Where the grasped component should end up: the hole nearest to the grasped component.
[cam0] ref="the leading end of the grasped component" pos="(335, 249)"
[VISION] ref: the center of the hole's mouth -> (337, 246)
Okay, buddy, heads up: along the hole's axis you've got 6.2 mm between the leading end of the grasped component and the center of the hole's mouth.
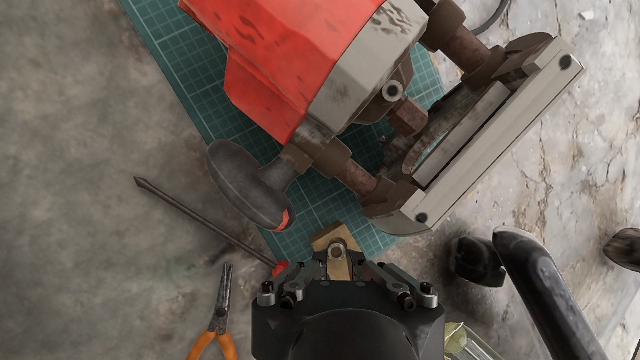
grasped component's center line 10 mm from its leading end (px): (336, 251)
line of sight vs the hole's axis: 7°
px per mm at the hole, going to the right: 1.0
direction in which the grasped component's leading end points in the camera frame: [0.02, 0.12, 0.99]
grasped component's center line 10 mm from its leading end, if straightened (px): (336, 250)
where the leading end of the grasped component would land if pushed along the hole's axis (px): (335, 249)

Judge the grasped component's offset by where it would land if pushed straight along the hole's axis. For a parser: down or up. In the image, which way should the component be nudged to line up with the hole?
up

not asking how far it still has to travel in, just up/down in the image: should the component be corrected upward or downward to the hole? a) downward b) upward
b

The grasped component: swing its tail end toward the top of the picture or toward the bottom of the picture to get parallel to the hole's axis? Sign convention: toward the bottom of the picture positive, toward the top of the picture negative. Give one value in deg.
-6

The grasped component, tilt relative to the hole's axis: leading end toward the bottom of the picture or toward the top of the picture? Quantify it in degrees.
6° up
